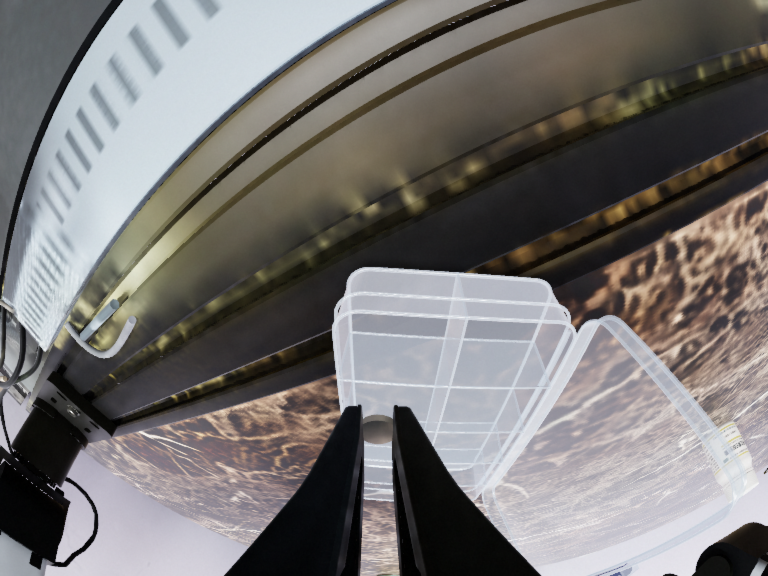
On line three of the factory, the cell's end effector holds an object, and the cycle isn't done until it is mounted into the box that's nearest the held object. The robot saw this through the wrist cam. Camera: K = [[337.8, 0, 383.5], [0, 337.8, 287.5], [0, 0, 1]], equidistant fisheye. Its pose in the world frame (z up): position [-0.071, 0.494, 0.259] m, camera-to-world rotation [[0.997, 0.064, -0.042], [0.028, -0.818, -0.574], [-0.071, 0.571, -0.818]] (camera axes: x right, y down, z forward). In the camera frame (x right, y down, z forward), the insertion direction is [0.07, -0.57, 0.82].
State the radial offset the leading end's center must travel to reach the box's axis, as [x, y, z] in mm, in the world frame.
[3.9, -18.8, 0.0]
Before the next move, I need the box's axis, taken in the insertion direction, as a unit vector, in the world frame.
[0.00, 0.00, -1.00]
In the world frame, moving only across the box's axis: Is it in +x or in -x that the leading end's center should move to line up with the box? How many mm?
3.9 mm +x
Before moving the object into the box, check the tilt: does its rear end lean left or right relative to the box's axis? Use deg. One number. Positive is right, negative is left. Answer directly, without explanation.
4
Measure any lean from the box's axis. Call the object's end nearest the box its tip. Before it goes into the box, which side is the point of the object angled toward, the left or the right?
It's angled toward the left.
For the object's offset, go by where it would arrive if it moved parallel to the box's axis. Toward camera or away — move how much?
18.7 mm away from the camera.
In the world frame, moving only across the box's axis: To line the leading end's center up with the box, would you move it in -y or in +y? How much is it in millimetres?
18.8 mm -y
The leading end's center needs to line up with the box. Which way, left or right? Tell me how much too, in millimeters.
4.2 mm right
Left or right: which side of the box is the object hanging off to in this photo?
left
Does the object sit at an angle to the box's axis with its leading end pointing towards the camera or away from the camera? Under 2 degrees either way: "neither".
Away
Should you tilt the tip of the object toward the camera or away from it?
toward
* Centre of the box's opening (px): [388, 446]
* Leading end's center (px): [378, 423]
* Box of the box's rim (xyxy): [345, 426, 435, 462]
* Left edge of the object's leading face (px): [358, 423]
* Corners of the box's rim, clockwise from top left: [345, 426], [435, 432], [426, 462], [348, 457]
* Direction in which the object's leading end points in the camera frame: [0.00, -0.46, 0.89]
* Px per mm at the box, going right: 2.8
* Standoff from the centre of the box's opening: 2.1 mm
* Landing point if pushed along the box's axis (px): [378, 418]
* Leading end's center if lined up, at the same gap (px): [388, 451]
